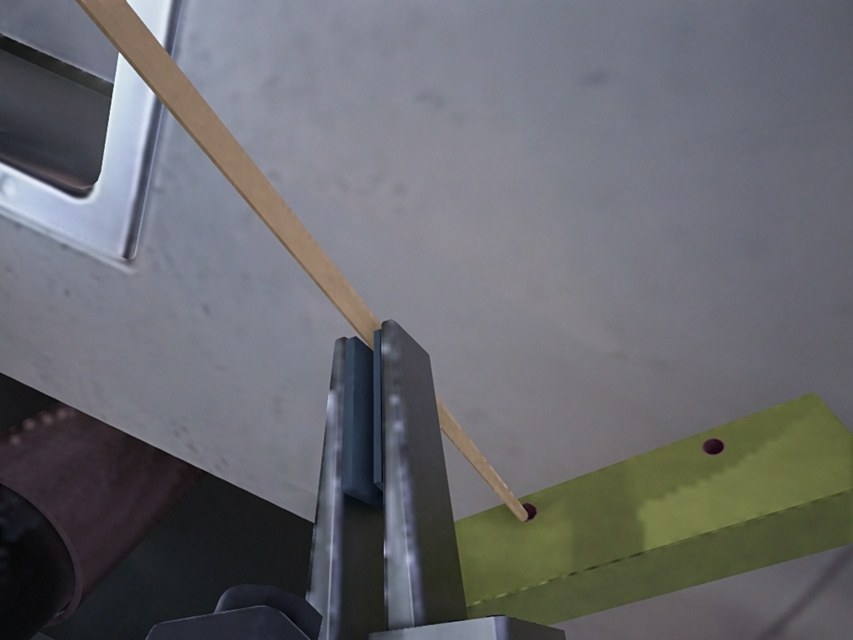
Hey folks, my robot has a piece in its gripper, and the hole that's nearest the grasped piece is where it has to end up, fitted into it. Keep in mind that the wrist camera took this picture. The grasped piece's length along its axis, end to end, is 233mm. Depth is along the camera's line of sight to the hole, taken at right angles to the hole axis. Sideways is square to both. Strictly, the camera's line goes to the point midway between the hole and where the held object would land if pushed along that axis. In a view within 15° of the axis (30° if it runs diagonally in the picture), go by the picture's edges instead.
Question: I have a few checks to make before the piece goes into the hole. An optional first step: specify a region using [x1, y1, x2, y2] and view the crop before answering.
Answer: [470, 460, 570, 560]
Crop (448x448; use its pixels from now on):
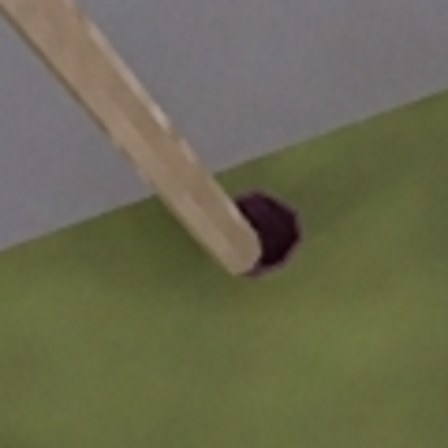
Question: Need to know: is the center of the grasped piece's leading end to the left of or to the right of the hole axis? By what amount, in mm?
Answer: 2.6 mm left
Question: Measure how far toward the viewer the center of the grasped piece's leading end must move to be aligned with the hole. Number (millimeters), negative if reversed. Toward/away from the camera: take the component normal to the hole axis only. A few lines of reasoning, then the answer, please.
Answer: Leading end at [237, 246], hole at [261, 230]
Gap along the axis ≈ 1.4 mm
Pushed straight in, it lands at [244, 254]
Its miss has a component of 6.6 px toward the viewer
Scale that way ≈ 8.74 px/mm
Offset = 6.6 / 8.74 = 0.8 mm
So: -0.8
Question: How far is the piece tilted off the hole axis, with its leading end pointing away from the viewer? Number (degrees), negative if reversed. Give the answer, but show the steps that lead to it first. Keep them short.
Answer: If it were straight, the piece would be seen about 41° from end-on
It's seen about 32° from end-on
Its tail end leans 41 - 32 = 9° toward the viewer, so its leading end points away from the viewer
So: 9
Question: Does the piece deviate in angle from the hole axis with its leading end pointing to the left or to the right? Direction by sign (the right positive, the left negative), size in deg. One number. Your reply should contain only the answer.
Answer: 0
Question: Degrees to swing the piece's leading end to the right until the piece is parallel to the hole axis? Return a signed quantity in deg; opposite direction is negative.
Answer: 0
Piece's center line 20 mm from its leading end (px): [154, 144]
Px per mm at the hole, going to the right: 10.7
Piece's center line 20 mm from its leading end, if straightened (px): [136, 121]
